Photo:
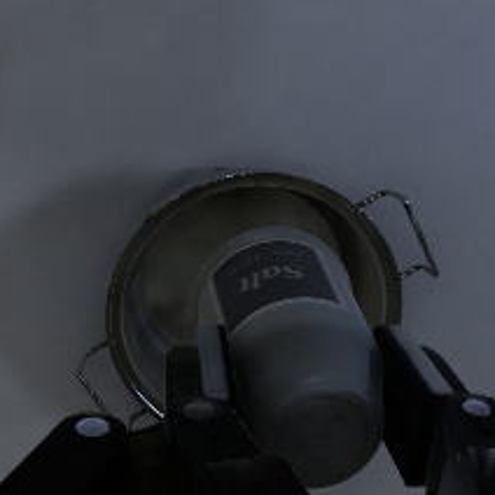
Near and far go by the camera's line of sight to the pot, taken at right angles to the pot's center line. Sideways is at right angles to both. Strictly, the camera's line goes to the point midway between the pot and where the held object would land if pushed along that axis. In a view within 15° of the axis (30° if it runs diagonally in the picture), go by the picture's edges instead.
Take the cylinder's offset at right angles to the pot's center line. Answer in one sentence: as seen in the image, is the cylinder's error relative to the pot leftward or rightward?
Its error is rightward.

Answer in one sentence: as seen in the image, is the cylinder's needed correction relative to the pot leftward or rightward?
Its needed correction is leftward.

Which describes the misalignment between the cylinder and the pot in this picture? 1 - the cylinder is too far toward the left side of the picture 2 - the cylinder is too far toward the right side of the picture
2

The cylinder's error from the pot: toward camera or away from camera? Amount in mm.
Toward camera, 17.2 mm.

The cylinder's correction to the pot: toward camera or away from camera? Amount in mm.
Away from camera, 17.2 mm.

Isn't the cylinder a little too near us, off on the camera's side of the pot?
Yes
